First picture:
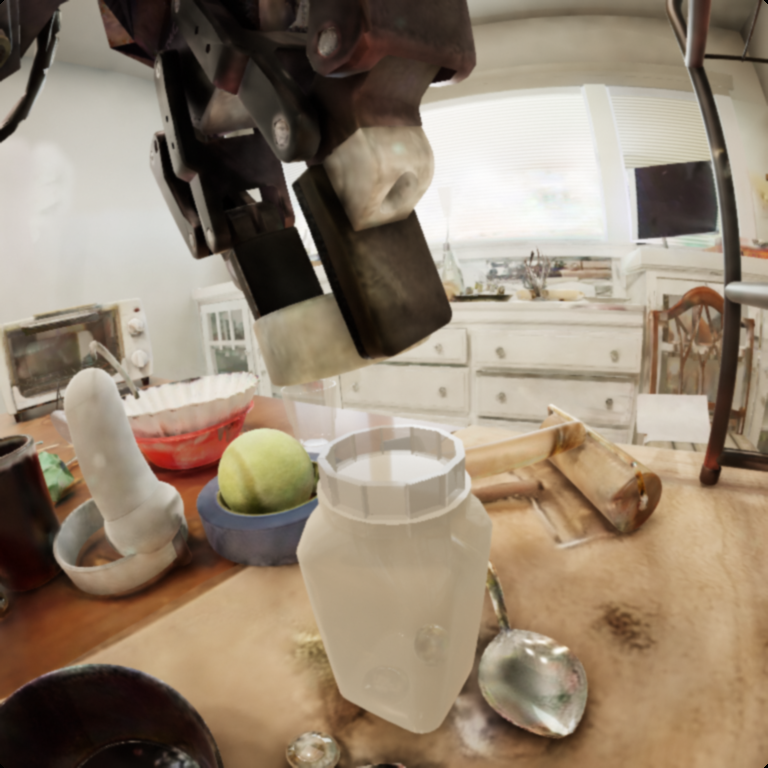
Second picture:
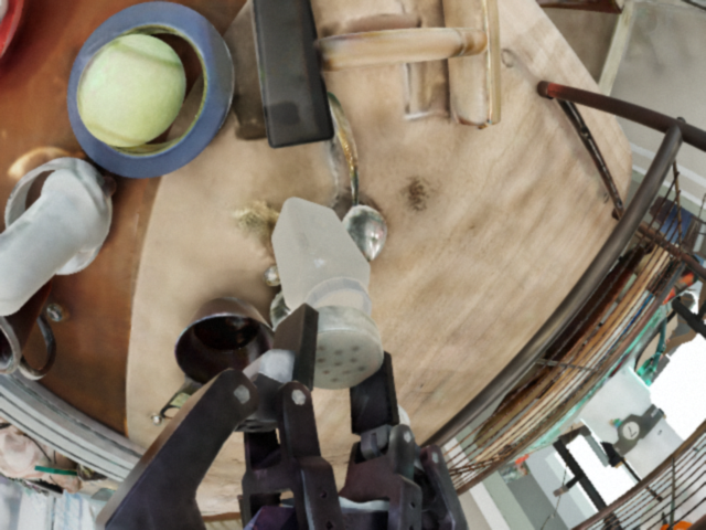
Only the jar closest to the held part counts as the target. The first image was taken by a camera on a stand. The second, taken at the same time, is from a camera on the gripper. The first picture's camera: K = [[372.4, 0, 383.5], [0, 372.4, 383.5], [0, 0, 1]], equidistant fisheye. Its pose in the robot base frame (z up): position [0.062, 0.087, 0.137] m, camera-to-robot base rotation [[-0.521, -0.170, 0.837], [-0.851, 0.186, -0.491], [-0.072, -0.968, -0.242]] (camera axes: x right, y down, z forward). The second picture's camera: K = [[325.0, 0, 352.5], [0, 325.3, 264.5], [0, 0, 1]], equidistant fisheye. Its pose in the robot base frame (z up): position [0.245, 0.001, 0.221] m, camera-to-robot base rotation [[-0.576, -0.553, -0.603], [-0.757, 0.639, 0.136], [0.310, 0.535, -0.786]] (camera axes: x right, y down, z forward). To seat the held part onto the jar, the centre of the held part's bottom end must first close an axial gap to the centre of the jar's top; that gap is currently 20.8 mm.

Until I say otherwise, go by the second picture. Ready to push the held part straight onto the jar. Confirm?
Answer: Not yet. Tilt the held part's rear end 12° right and 4° away from the camera, pivoting on its leading end. Shift the held part 7 mm right and 9 mm away from the camera. Then push it straight on.
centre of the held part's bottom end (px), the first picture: (351, 360)
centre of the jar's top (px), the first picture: (391, 449)
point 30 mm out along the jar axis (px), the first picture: (381, 322)
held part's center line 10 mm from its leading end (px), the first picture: (339, 321)
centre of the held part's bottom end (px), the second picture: (334, 337)
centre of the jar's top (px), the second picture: (340, 315)
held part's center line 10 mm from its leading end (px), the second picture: (335, 353)
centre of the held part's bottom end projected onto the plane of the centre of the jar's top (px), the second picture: (323, 308)
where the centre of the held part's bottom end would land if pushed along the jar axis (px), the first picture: (359, 438)
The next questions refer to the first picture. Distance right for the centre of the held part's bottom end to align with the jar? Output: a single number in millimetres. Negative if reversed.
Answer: 8
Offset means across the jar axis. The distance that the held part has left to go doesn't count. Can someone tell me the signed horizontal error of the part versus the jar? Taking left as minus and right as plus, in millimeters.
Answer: -8 mm
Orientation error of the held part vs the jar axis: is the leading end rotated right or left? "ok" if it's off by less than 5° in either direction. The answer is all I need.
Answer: right
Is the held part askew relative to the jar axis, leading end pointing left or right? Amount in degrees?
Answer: 12° right
